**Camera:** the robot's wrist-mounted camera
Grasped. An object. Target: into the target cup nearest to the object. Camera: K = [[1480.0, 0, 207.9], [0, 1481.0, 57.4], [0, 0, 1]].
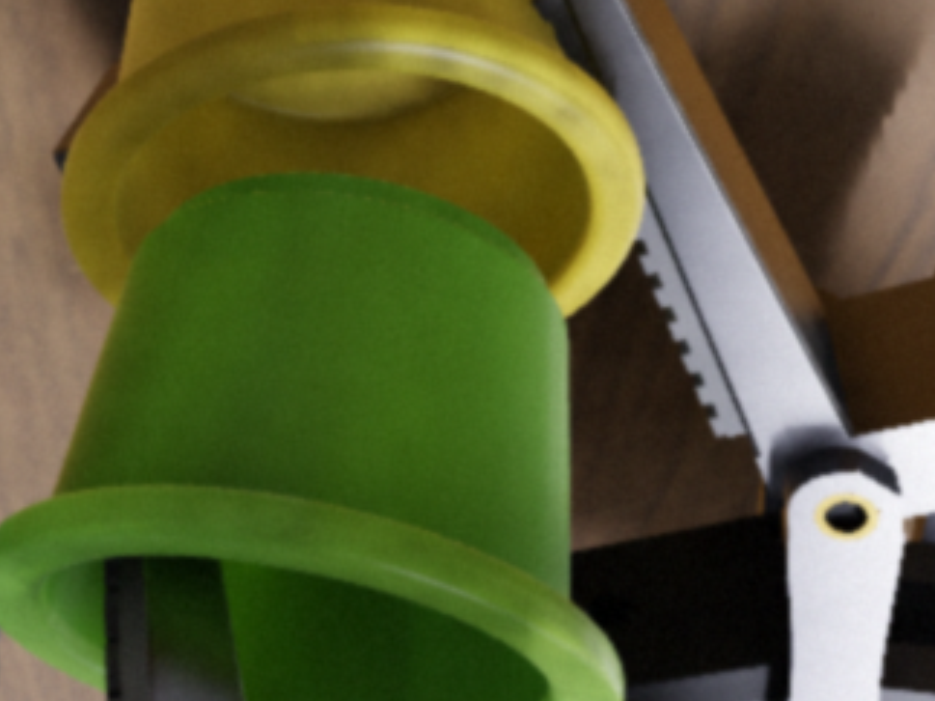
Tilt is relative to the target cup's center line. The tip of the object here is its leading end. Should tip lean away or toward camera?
away
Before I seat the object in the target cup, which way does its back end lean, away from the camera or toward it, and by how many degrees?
Away from the camera, by 3 degrees.
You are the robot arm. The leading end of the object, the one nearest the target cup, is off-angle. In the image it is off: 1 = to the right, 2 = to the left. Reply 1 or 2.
1
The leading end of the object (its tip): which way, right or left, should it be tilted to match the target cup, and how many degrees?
Left, 11°
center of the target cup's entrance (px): [348, 232]
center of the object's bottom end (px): [348, 285]
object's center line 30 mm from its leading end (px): [295, 610]
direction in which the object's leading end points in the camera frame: [0.20, -0.77, 0.61]
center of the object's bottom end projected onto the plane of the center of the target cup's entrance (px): [344, 231]
